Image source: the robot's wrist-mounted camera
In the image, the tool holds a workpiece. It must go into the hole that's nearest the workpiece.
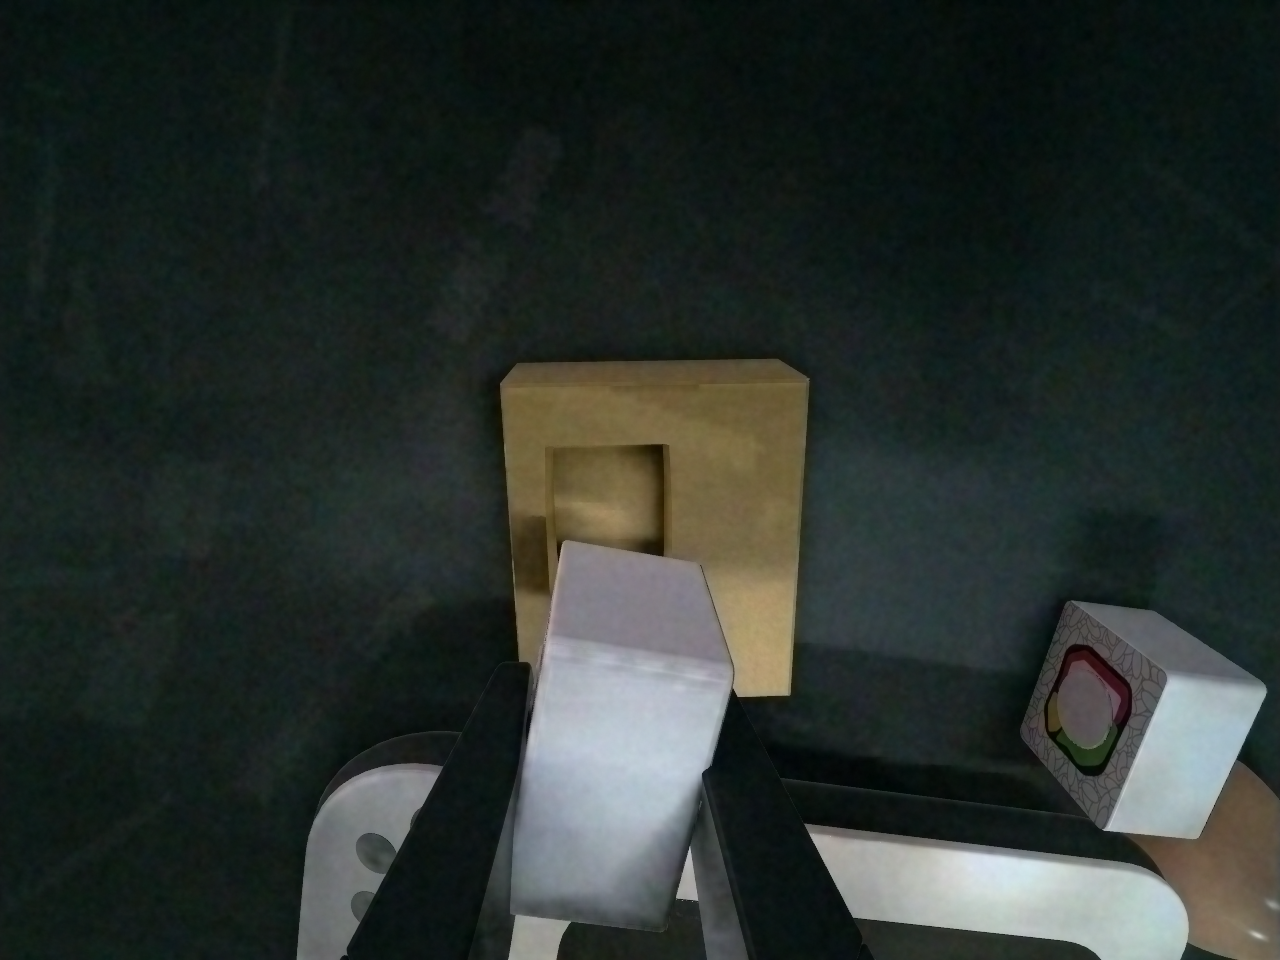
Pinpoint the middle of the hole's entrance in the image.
(609, 547)

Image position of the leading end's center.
(608, 657)

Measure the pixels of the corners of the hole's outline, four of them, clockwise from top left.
(542, 446), (672, 443), (671, 639), (552, 642)

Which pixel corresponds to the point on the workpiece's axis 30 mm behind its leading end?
(609, 796)

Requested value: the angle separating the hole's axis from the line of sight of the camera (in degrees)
22.8°

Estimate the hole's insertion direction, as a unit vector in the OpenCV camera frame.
[-0.04, -0.30, 0.95]

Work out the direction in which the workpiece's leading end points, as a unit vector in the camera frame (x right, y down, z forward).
[-0.05, -0.28, 0.96]

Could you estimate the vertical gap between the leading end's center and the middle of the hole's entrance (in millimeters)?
21.2 mm

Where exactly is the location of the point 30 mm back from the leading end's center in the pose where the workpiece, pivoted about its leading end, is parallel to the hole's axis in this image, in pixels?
(608, 801)

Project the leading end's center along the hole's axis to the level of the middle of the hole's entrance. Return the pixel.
(608, 594)

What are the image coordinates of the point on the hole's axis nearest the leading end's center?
(610, 603)

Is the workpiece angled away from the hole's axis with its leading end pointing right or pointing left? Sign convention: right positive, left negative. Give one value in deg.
-0.2

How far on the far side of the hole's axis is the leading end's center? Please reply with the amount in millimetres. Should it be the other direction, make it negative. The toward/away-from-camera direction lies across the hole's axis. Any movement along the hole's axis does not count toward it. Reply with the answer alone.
9.0

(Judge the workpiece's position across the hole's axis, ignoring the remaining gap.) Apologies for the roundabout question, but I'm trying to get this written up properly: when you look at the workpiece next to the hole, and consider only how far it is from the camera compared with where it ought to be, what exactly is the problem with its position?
It's too far from the camera

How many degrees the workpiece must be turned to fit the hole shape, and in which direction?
12.2° counterclockwise

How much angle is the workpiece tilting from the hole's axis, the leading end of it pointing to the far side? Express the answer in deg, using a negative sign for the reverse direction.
1.3
